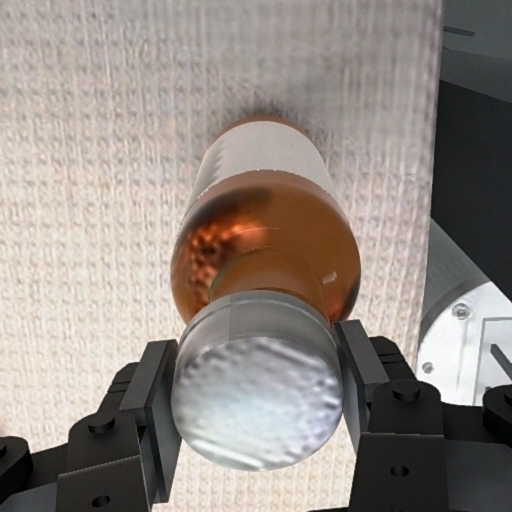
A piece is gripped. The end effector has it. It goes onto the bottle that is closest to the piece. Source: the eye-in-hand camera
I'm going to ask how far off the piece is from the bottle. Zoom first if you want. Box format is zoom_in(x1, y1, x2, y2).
zoom_in(100, 230, 370, 500)
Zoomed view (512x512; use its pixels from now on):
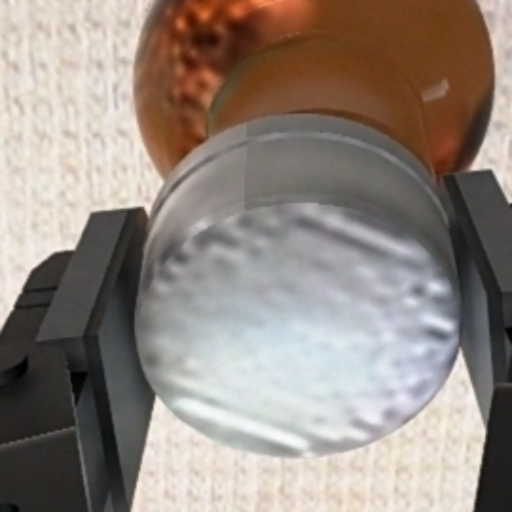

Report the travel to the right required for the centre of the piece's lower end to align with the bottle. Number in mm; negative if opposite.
+3.1

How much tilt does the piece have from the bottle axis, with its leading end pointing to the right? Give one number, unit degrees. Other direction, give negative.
0

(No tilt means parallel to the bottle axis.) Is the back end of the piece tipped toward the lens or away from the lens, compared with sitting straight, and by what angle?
Away from the lens, 4°

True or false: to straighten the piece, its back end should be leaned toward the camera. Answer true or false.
true
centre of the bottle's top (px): (319, 220)
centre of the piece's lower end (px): (298, 245)
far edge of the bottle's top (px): (326, 323)
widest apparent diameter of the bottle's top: 247 px
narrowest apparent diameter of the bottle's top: 214 px
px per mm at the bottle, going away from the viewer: 6.3
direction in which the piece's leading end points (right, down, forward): [-0.03, -0.43, 0.90]

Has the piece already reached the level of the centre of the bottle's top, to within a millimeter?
no
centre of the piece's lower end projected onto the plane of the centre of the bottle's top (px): (297, 222)
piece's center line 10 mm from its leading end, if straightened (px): (301, 287)
